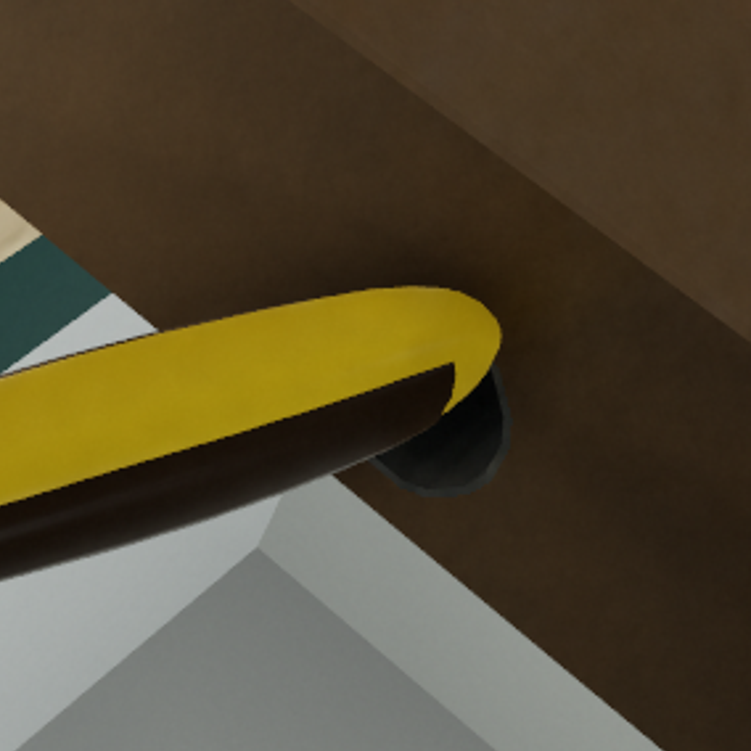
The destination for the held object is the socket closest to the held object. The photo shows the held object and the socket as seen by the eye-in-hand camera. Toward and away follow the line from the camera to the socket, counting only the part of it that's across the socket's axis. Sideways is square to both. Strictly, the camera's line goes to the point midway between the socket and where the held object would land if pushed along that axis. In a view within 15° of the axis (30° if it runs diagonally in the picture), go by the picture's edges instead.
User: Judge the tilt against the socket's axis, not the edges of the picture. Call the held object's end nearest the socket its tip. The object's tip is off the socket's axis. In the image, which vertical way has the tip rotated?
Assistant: Down
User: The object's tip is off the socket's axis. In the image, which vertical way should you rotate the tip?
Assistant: Up
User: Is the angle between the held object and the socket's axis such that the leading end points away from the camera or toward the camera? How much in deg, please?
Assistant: Toward, 4.6°
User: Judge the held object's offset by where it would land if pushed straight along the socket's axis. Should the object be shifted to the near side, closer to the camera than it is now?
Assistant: No
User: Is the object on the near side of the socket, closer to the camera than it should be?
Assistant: Yes
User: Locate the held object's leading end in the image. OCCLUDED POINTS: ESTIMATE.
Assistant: (482, 338)
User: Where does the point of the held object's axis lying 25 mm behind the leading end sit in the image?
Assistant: (133, 439)
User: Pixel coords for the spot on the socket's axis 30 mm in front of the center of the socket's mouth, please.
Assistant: (117, 654)
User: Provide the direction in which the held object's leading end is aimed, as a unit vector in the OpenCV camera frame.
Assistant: [0.84, -0.16, 0.51]
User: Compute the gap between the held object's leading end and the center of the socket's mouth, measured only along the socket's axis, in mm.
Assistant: 2 mm
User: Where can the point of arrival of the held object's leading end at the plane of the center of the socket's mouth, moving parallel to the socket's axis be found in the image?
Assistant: (501, 323)
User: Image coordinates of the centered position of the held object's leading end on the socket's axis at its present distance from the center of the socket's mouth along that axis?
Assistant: (401, 417)
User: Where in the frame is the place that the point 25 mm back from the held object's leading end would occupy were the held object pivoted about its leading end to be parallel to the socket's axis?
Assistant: (228, 549)
